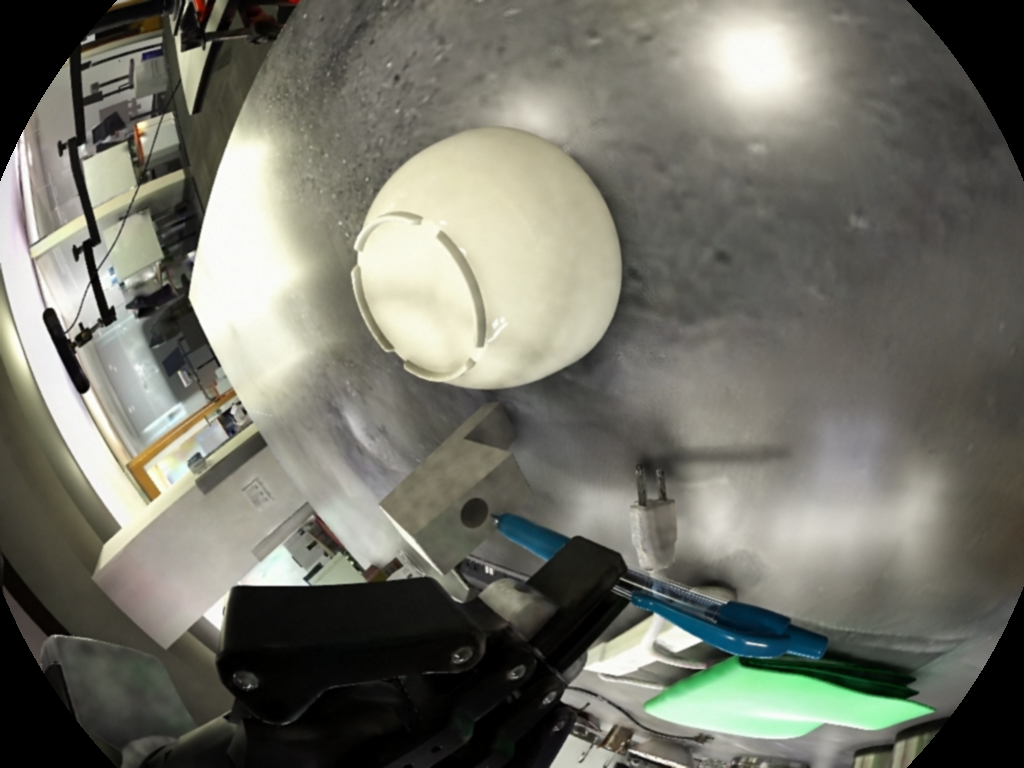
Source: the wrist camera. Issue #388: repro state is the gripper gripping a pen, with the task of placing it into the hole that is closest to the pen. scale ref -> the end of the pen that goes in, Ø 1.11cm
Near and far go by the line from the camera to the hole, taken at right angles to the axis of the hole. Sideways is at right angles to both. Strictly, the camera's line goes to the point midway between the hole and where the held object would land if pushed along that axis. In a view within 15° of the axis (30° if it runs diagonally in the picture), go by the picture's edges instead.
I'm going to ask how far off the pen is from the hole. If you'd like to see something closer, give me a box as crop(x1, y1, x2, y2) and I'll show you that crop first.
crop(440, 450, 570, 580)
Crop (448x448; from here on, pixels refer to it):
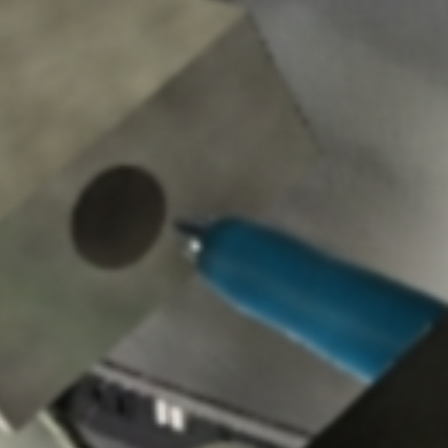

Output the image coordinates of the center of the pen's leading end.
(179, 226)

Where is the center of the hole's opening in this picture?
(119, 217)

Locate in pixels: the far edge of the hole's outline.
(157, 238)

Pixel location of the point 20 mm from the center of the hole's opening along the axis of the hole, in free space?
(205, 265)

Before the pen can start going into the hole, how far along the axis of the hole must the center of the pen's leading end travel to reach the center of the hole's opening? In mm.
5.2 mm

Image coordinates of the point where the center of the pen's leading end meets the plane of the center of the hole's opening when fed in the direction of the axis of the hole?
(158, 214)

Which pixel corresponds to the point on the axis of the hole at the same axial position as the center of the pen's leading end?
(140, 229)

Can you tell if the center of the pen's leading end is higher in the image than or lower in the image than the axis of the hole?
Higher

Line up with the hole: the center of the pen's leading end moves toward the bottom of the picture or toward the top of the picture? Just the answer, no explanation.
Down

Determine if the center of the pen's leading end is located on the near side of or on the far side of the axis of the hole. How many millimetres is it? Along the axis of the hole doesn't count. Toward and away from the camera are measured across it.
Far side, 5.5 mm

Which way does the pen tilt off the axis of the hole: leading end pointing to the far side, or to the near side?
Far side
